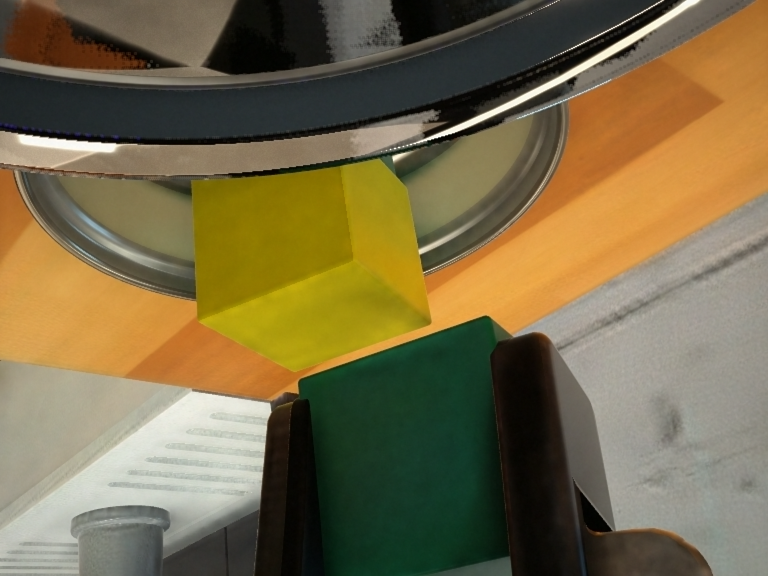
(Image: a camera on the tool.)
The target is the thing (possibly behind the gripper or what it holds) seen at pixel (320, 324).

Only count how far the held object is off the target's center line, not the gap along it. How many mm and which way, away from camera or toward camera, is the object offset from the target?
12.0 mm toward the camera.

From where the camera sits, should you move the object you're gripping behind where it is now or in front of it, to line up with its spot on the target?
Behind

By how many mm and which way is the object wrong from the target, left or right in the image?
16.2 mm right

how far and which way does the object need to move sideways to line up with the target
16.2 mm left
